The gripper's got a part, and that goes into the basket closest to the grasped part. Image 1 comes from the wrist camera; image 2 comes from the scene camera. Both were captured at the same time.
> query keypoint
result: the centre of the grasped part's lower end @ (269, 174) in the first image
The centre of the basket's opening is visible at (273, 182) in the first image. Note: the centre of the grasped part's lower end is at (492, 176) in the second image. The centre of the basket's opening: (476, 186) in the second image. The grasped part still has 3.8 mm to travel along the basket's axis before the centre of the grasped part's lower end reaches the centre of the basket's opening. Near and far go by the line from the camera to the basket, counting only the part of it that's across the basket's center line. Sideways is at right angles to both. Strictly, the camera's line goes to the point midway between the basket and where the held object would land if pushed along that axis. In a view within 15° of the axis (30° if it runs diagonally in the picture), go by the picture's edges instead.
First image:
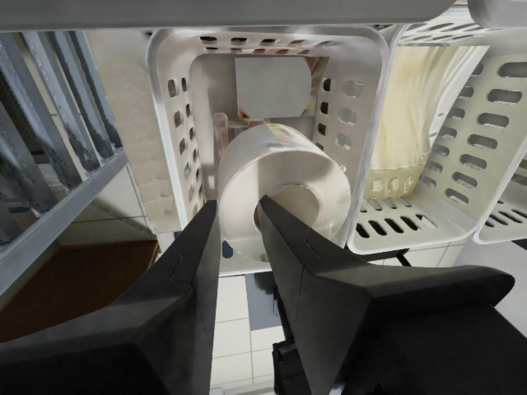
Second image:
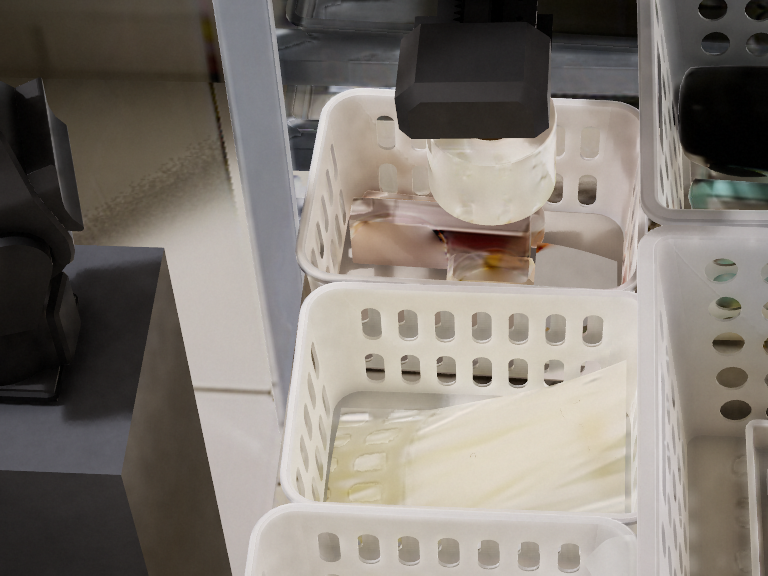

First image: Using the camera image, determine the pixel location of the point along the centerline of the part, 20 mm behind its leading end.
(276, 190)
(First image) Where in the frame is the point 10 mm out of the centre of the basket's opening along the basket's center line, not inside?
(276, 189)
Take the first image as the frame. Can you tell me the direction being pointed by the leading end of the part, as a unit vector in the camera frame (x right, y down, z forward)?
[-0.17, -0.51, 0.84]
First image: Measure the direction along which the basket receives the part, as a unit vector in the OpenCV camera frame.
[-0.16, -0.49, 0.85]
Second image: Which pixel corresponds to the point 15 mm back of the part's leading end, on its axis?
(491, 155)
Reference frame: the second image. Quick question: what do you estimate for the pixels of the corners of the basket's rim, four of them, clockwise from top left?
(332, 90), (644, 107), (635, 292), (298, 271)
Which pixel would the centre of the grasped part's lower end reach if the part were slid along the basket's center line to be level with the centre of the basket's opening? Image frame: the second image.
(492, 181)
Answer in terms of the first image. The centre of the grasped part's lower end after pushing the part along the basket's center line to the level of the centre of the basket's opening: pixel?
(268, 172)
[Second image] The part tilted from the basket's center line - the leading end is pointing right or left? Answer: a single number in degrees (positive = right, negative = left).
1
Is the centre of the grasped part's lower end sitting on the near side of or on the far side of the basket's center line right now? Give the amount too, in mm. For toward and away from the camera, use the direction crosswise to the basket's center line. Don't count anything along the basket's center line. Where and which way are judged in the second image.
3 mm to the far side
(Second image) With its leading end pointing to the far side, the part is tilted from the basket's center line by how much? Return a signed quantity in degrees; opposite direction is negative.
1
